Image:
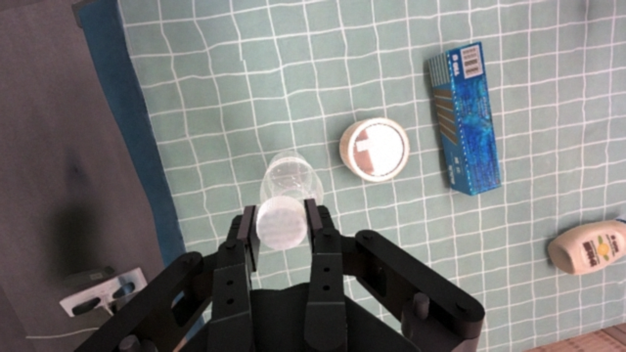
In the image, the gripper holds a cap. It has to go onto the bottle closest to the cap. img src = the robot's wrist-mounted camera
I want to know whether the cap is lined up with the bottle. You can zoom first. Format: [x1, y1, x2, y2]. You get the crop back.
[240, 150, 340, 250]
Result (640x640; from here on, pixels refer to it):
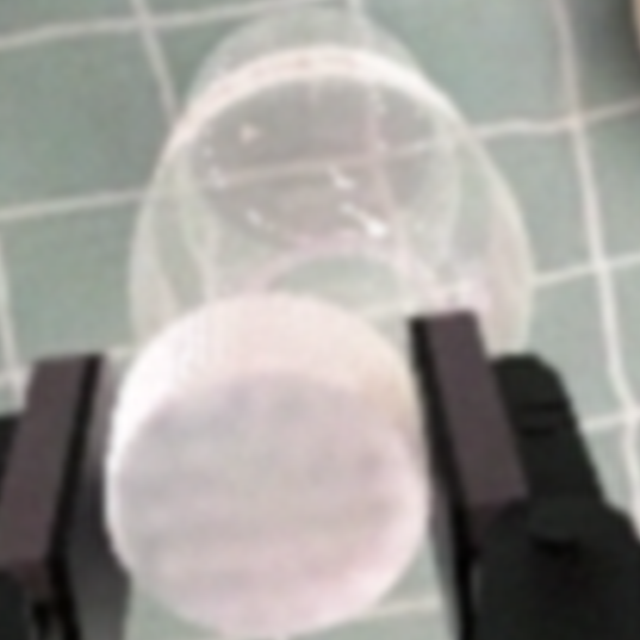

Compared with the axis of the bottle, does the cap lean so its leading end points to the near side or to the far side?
Near side

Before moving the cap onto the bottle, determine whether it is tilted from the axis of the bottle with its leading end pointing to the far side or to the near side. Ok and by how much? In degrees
Near side, 12 degrees

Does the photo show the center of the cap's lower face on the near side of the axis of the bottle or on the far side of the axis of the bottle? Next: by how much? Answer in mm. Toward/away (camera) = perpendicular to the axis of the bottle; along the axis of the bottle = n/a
Near side, 6.5 mm

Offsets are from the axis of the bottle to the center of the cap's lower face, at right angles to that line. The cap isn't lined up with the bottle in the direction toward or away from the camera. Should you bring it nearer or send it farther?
Farther

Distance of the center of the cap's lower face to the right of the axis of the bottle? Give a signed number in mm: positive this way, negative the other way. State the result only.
-8.6

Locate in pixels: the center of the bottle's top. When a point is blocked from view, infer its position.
[347, 386]

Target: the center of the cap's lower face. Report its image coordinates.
[269, 431]

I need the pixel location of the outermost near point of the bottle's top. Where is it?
[340, 279]

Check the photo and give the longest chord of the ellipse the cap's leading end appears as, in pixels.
310 px

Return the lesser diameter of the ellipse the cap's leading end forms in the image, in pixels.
269 px

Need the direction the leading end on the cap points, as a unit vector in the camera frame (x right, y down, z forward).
[-0.10, -0.36, 0.93]

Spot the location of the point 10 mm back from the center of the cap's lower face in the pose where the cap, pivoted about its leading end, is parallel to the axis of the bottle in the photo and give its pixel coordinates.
[269, 465]

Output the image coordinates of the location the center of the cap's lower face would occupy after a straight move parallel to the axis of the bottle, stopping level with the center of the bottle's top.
[270, 339]
